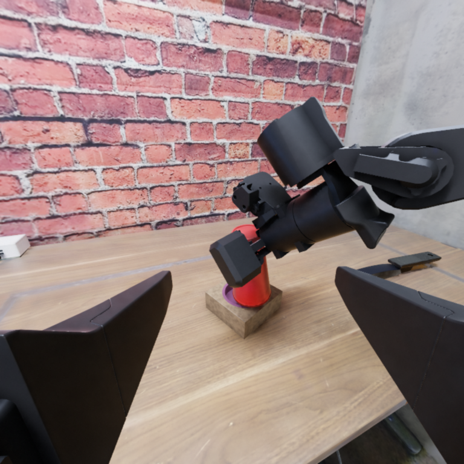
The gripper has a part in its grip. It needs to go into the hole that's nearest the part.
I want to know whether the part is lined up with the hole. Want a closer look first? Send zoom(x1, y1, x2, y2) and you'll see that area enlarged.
zoom(180, 210, 330, 360)
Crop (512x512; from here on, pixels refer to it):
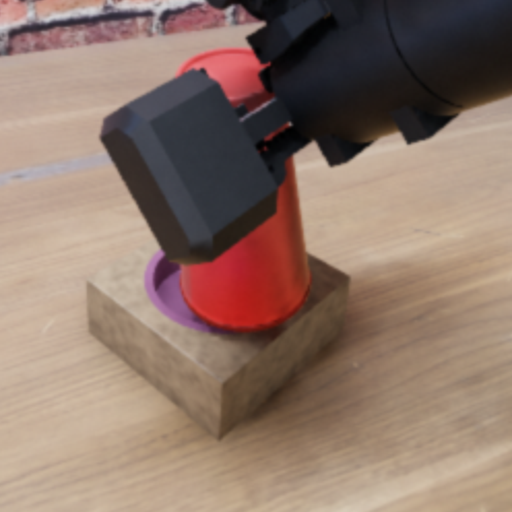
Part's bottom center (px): (245, 280)
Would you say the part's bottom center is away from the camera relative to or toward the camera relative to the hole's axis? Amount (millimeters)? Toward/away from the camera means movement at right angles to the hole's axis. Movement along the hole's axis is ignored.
Toward, 18 mm
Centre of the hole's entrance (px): (219, 278)
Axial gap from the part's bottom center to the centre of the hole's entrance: 15 mm
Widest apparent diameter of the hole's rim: 133 px
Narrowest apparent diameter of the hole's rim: 88 px
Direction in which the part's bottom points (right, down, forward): [0.11, 0.87, 0.49]
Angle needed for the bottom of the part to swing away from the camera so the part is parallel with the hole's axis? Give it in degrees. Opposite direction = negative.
-6
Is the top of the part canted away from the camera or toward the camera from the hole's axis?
Toward
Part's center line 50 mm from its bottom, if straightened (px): (250, 206)
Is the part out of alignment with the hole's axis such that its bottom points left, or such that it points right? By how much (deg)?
Right, 6°
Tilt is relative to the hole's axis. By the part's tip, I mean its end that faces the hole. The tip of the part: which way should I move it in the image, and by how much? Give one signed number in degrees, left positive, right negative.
6°
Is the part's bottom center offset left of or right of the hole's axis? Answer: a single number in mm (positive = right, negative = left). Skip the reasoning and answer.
15
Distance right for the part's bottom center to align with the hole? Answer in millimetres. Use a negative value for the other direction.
-15
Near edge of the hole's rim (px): (215, 326)
